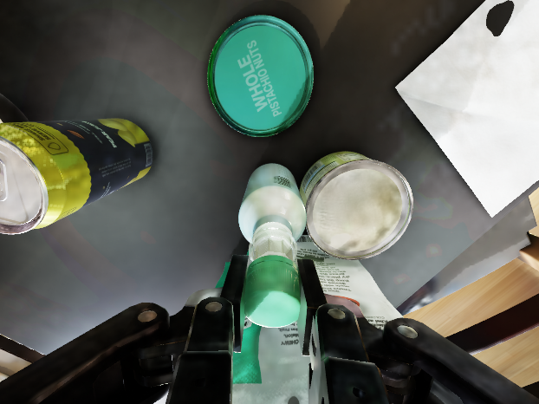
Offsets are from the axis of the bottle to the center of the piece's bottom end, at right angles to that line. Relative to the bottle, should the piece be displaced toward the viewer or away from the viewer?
Away from the viewer
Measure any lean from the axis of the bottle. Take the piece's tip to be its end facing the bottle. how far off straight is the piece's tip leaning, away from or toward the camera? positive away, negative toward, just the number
-12°
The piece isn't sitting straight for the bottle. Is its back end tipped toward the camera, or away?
Away
